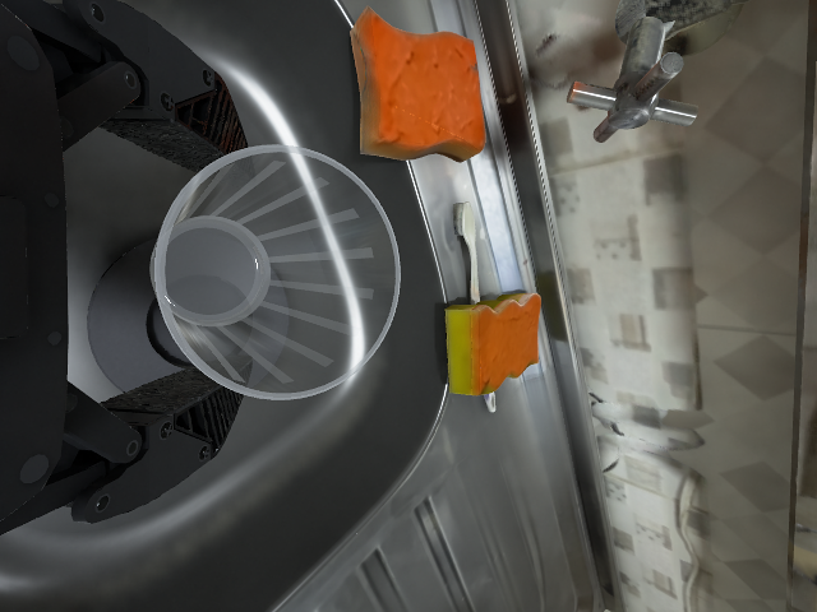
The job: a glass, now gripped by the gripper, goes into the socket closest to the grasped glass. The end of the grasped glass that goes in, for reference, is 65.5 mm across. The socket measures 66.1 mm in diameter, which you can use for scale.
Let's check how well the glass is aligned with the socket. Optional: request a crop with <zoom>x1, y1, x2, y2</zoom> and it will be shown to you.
<zoom>10, 40, 400, 430</zoom>
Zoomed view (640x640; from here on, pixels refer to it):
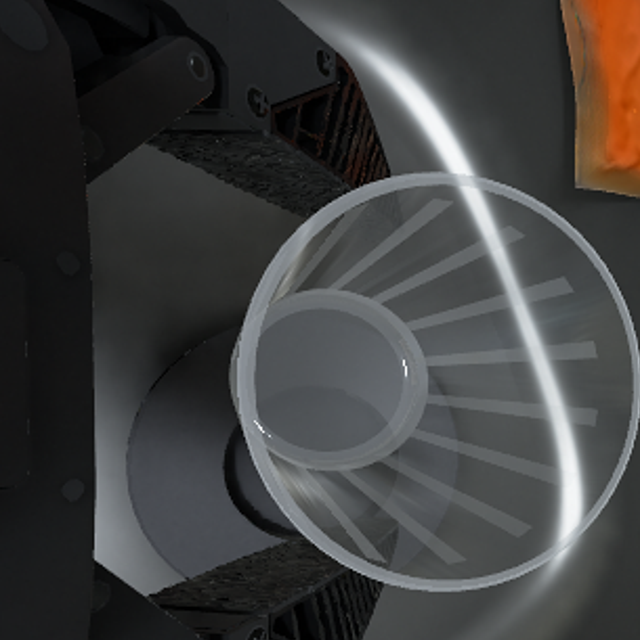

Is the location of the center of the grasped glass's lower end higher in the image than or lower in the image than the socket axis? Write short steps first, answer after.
Leading end at [329, 380], socket at [318, 464]
Gap along the axis ≈ 33.9 mm
Pushed straight in, it lands at [309, 381]
Its miss has a component of 83.2 px toward the top of the picture
Scale that way ≈ 2.38 px/mm
Offset = 83.2 / 2.38 = 35.0 mm
Answer: Higher

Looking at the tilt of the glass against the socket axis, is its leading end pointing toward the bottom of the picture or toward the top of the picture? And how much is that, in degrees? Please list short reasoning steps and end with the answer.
Leading end at [329, 380]
50 mm back along its center line: [371, 382]
If it were straight, that would be at [370, 380]
The difference has a component of 2.7 px toward the bottom of the picture
At about 3.2 px/mm, that's 2.7 / 3.2 = 0.8 mm
Its tail end leans asin(0.8 / 50) = 1° that way, so its leading end points toward the top of the picture
Answer: Up, 1°

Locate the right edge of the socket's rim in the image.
[398, 458]

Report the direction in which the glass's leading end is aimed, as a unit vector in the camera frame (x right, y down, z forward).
[-0.65, -0.08, 0.76]
